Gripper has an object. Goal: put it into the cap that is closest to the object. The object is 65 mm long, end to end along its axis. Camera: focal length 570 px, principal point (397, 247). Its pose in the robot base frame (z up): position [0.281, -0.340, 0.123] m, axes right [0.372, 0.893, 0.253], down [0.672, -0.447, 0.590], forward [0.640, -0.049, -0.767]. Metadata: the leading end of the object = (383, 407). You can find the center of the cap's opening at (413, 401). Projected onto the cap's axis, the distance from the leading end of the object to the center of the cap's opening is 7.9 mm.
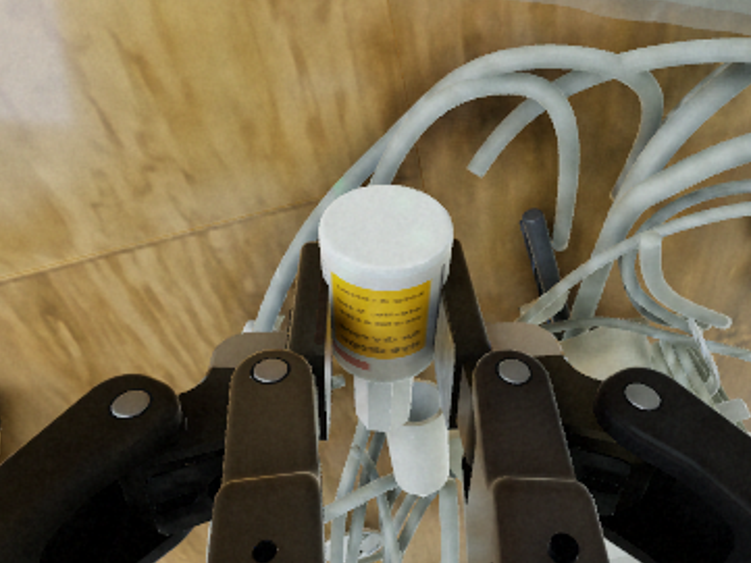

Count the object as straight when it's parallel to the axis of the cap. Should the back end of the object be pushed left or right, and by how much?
Left, 5.6°
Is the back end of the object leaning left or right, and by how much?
Right, 5.6°
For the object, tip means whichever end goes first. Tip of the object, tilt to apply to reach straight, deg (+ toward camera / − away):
15.9°
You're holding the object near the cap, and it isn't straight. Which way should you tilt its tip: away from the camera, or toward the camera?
toward
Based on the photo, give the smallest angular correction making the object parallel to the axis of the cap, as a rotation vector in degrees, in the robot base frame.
[-6, -15, 3]
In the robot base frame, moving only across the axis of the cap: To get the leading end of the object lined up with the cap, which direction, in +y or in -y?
+y
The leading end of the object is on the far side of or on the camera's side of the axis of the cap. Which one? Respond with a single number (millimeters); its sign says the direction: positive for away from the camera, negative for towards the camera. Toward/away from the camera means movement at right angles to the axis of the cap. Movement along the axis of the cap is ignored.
-9.2
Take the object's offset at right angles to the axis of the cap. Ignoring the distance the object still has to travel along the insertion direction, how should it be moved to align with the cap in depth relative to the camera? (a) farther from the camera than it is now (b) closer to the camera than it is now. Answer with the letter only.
a
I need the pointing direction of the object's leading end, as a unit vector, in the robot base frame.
[0.92, -0.38, -0.10]
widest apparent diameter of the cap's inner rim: 57 px
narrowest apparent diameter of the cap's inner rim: 40 px
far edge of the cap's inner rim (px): (410, 382)
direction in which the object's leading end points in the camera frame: [-0.02, 0.73, 0.68]
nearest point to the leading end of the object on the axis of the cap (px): (410, 380)
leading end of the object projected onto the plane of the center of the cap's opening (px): (386, 429)
